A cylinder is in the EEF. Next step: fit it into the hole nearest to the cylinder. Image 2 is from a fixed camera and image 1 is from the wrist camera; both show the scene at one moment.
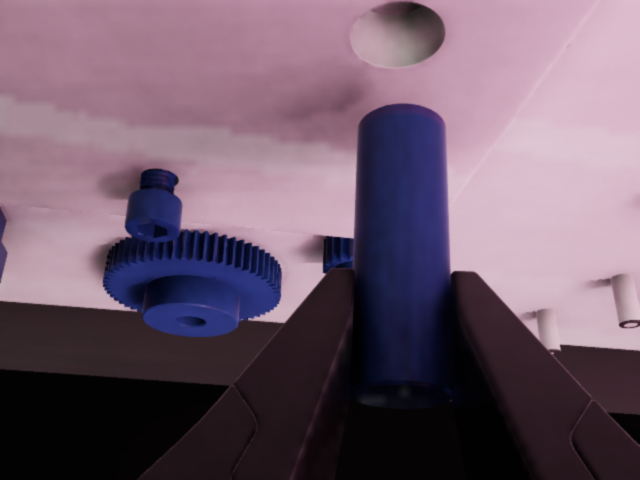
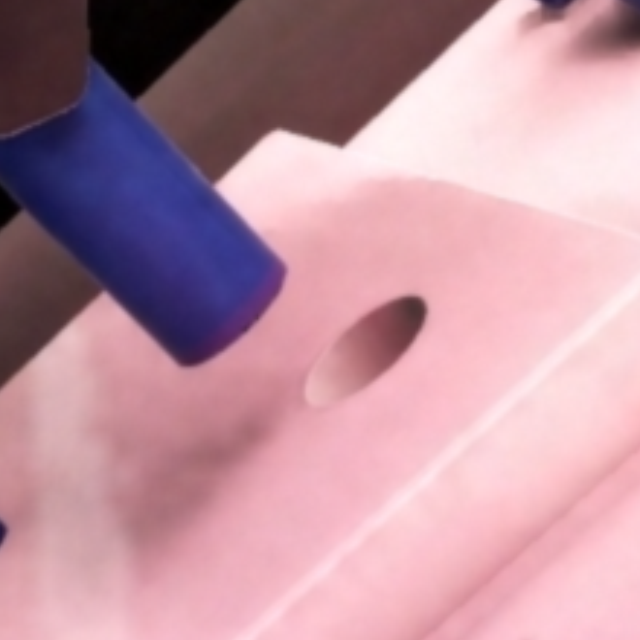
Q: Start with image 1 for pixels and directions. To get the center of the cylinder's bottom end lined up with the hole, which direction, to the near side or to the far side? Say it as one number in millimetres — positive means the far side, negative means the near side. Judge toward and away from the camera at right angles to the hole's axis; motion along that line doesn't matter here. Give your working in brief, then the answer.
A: Image 1: leading end at (401, 128), hole at (397, 37)
Image 2: leading end at (234, 317), hole at (363, 349)
Let g be the gap along the axis, d the offset away from image 1's camera, and s the offset to the right in image 1
s ≈ 0.0 mm
In image 1 it looks 16.1 mm out along the axis: 0.73 g + 0.68 d = 16.1
In image 2 it looks 11.8 mm out along the axis: 0.93 g - 0.14 d - 0.35 s = 11.8
Solving: g = 14.0 mm, d = 8.7 mm
So: -8.7
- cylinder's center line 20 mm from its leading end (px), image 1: (401, 225)
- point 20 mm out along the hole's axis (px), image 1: (401, 127)
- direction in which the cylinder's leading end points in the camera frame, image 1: [0.05, -0.90, 0.44]
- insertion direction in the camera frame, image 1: [0.02, -0.89, 0.45]
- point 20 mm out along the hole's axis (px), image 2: (247, 223)
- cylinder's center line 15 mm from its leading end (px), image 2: (139, 219)
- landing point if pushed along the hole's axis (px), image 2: (316, 404)
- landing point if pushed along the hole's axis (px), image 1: (398, 68)
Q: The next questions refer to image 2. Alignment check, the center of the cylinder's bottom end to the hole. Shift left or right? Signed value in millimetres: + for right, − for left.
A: 8.0
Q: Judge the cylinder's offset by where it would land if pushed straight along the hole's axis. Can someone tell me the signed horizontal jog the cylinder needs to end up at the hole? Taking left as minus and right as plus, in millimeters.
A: +8.0 mm
